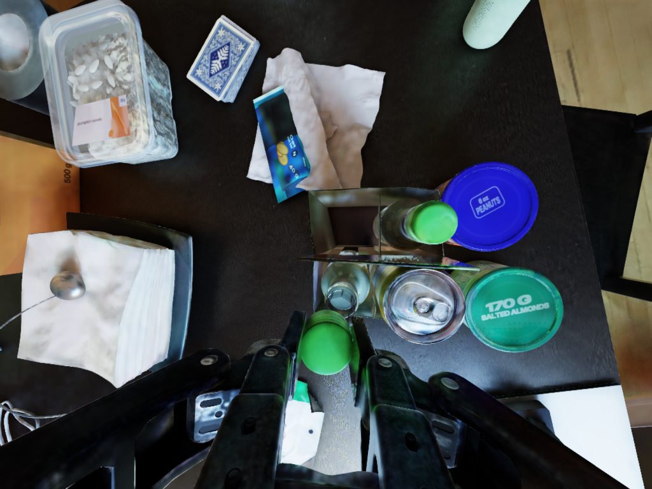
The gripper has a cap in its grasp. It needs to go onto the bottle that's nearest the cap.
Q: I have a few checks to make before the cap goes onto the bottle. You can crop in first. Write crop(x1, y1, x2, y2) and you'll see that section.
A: crop(300, 260, 410, 370)
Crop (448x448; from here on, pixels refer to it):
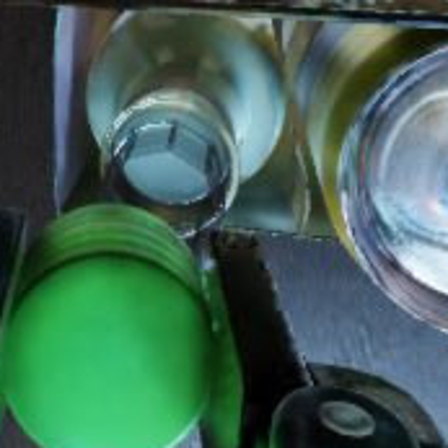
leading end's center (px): (108, 297)
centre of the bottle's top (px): (160, 205)
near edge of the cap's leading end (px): (131, 205)
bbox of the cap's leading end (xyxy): [13, 202, 202, 391]
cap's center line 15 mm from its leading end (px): (108, 350)
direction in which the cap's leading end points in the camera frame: [0.00, 0.00, 1.00]
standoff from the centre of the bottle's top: 23 mm
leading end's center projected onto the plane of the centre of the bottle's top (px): (128, 228)
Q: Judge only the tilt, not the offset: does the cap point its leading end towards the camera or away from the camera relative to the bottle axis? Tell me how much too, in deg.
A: away, 6°
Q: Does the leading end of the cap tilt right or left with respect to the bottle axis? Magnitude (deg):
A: left, 7°
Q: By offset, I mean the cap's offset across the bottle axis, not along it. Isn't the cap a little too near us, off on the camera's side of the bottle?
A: No
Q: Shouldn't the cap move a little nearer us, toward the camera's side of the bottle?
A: Yes
